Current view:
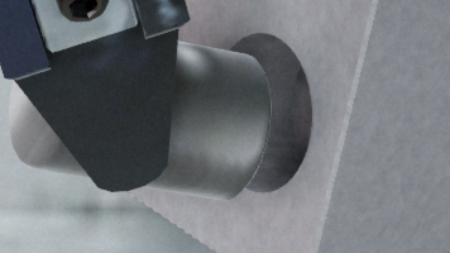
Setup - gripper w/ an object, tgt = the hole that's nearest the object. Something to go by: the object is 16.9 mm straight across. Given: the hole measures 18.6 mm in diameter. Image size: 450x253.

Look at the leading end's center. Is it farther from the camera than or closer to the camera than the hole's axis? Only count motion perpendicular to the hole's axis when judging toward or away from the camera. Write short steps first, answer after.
Leading end at (237, 128), hole at (260, 112)
Gap along the axis ≈ 7.2 mm
Pushed straight in, it lands at (286, 126)
Its miss has a component of 25.5 px closer to the camera
Scale that way ≈ 5.45 px/mm
Offset = 25.5 / 5.45 = 4.7 mm
Final answer: closer
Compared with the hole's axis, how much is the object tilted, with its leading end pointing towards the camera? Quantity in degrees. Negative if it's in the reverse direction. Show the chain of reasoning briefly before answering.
Leading end at (237, 128)
10 mm back along its center line: (160, 114)
If it were straight, that would be at (168, 130)
The difference has a component of 10.6 px farther from the camera
At about 5.4 px/mm, that's 10.6 / 5.4 = 2.0 mm
Its tail end leans asin(2.0 / 10) = 12° that way, so its leading end points closer to the camera
Final answer: 12
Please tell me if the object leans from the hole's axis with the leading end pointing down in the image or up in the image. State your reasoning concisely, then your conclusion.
Leading end at (237, 128)
10 mm back along its center line: (160, 114)
If it were straight, that would be at (168, 130)
The difference has a component of 16.1 px up in the image
At about 8.86 px/mm, that's 16.1 / 8.86 = 1.8 mm
Its tail end leans asin(1.8 / 10) = 10° that way, so its leading end points down in the image
Final answer: down
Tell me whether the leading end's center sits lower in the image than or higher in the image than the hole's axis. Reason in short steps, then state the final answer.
Leading end at (237, 128), hole at (260, 112)
Gap along the axis ≈ 7.2 mm
Pushed straight in, it lands at (286, 126)
Its miss has a component of 14.5 px down in the image
Scale that way ≈ 8.61 px/mm
Offset = 14.5 / 8.61 = 1.7 mm
Final answer: lower
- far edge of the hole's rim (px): (211, 114)
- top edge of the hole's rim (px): (258, 32)
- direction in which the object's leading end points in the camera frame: [0.88, 0.16, 0.45]
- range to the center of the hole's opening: 42.3 cm
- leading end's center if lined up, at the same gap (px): (212, 114)
